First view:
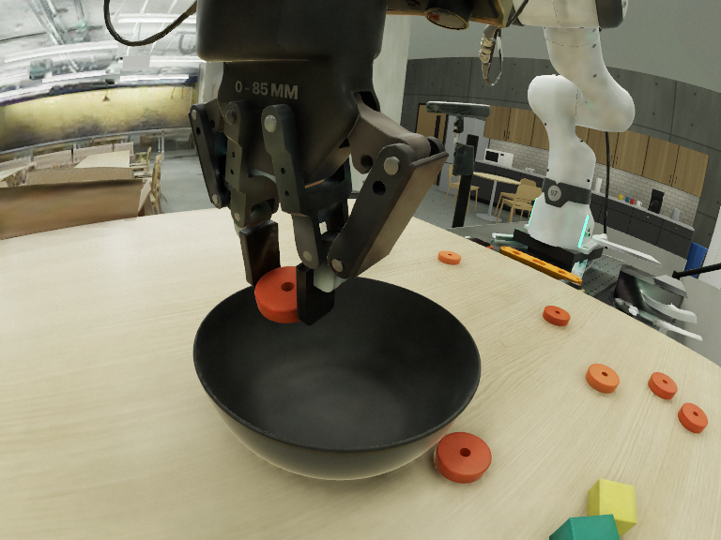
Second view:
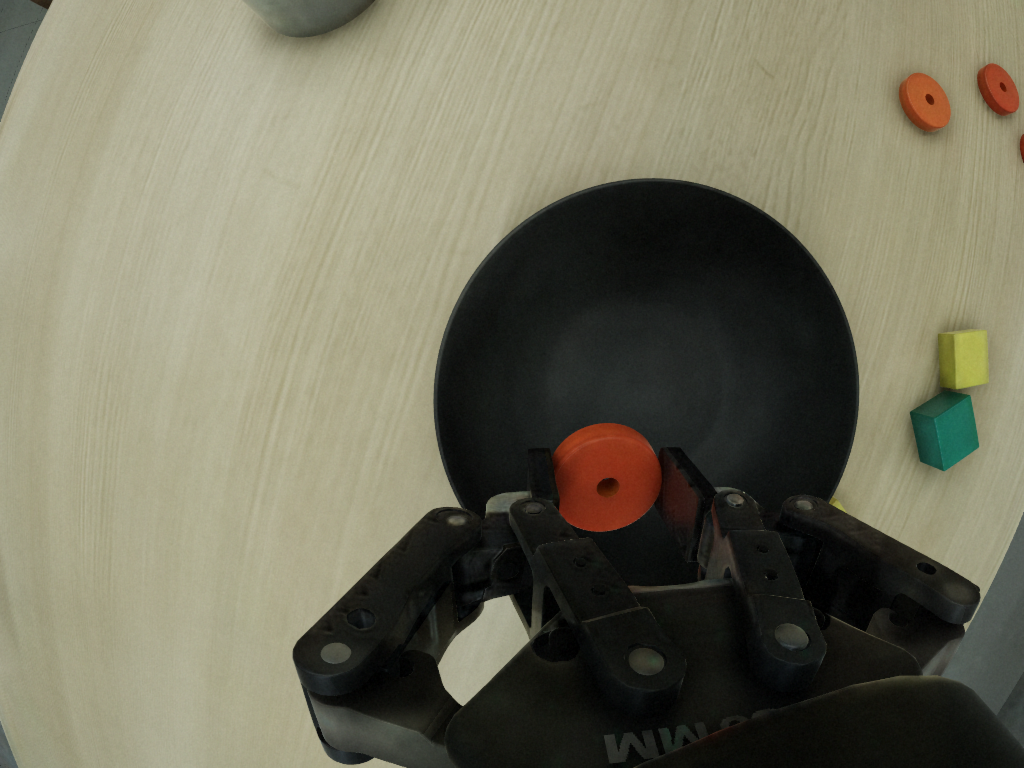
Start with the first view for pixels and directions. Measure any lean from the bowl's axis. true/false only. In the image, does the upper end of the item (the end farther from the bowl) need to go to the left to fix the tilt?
false
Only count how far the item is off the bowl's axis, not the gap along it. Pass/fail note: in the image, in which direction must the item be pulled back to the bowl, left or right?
Right
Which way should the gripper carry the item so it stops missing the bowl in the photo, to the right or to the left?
It should carry it to the right.
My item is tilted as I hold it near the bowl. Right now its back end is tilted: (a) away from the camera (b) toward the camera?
b
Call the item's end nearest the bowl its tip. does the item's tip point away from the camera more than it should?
yes
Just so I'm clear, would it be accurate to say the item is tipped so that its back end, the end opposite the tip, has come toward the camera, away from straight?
Yes
